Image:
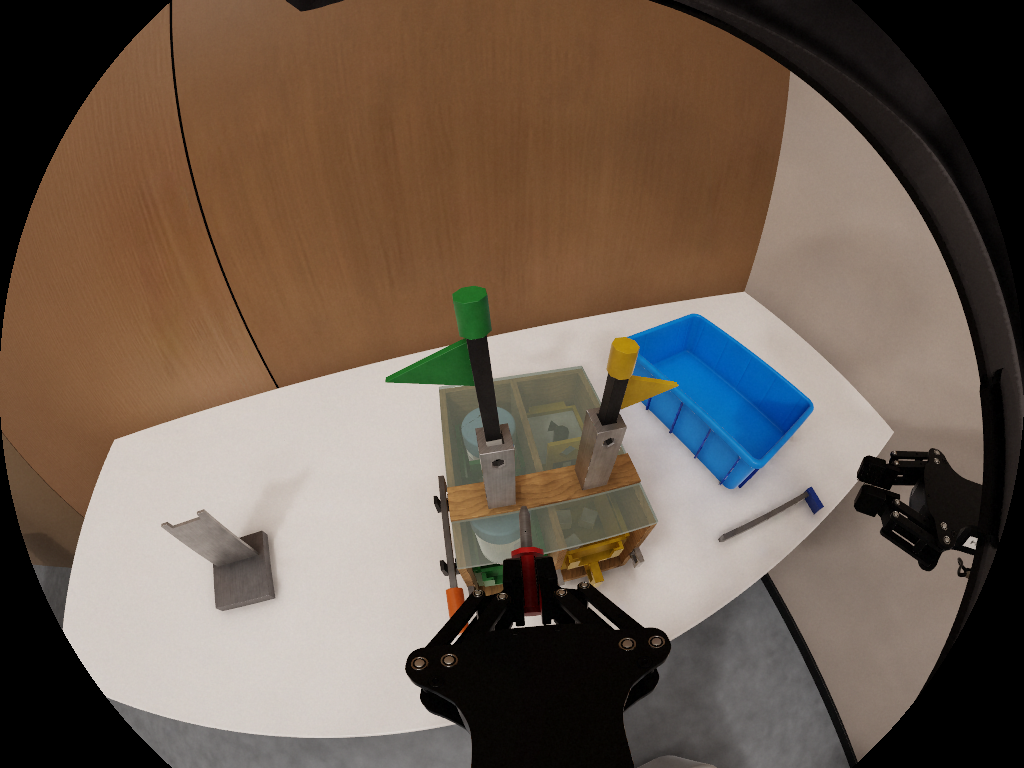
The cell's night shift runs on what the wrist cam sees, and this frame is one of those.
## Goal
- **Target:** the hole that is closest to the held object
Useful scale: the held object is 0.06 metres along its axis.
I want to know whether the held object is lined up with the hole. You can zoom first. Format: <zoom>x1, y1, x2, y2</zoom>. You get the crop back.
<zoom>460, 430, 600, 570</zoom>
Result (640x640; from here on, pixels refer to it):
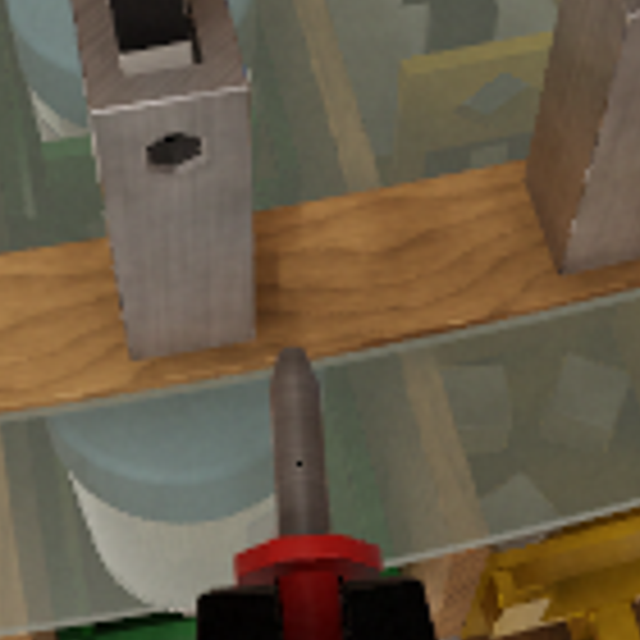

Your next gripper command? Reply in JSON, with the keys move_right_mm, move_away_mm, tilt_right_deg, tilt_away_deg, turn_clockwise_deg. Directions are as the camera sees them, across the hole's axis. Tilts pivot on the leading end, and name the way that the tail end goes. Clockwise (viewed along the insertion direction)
{"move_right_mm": -8.5, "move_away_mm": -2.6, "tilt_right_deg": 9, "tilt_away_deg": 2, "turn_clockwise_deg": 0}

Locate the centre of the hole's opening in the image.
(174, 154)

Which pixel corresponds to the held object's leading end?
(291, 351)

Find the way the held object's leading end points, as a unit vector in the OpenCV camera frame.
[-0.04, -0.67, 0.74]

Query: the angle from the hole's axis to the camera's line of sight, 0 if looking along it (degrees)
56

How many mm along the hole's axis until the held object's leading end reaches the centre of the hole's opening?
30 mm

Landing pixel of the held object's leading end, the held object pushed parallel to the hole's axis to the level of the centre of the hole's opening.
(241, 150)
